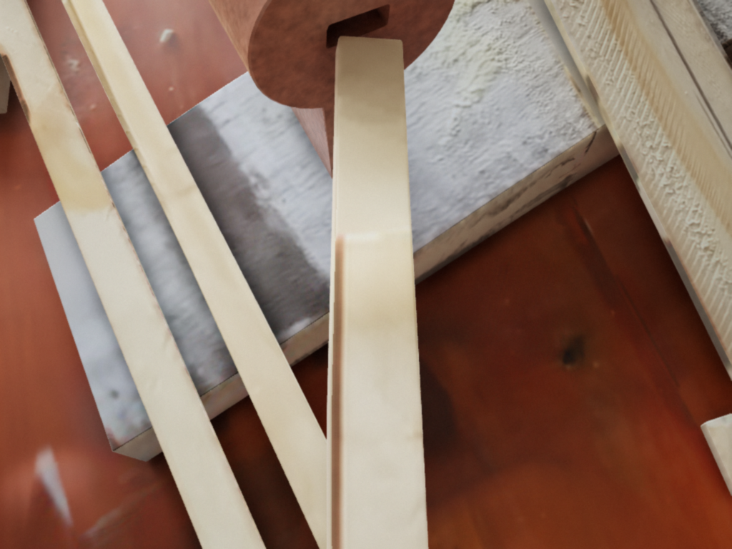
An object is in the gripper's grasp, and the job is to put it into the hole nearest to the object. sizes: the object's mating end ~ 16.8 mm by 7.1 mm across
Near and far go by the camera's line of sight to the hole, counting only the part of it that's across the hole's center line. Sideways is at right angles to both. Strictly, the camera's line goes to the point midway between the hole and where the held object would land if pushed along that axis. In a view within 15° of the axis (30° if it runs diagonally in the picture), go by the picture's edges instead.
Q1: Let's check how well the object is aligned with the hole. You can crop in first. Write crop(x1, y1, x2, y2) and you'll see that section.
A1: crop(260, 0, 540, 280)
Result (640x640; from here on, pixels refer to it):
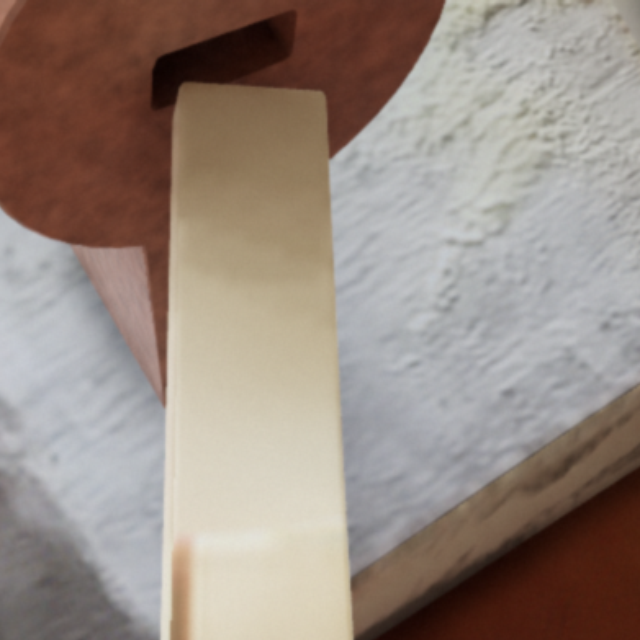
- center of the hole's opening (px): (223, 60)
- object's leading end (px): (248, 101)
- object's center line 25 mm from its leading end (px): (252, 284)
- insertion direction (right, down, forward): [-0.46, -0.81, 0.37]
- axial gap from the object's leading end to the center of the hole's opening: 6.7 mm
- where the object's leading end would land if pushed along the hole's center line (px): (221, 59)
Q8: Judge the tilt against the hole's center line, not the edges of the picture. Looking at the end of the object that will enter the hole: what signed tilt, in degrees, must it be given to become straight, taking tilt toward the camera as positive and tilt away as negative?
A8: 12°
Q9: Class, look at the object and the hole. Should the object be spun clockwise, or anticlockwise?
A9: anticlockwise
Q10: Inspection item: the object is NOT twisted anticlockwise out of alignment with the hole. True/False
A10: True
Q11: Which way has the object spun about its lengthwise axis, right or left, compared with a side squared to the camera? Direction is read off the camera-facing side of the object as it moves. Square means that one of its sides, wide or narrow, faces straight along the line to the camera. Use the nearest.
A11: right
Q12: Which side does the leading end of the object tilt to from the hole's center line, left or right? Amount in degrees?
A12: 24 degrees right
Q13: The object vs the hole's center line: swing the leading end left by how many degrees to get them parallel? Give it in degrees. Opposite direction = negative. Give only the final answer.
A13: 24
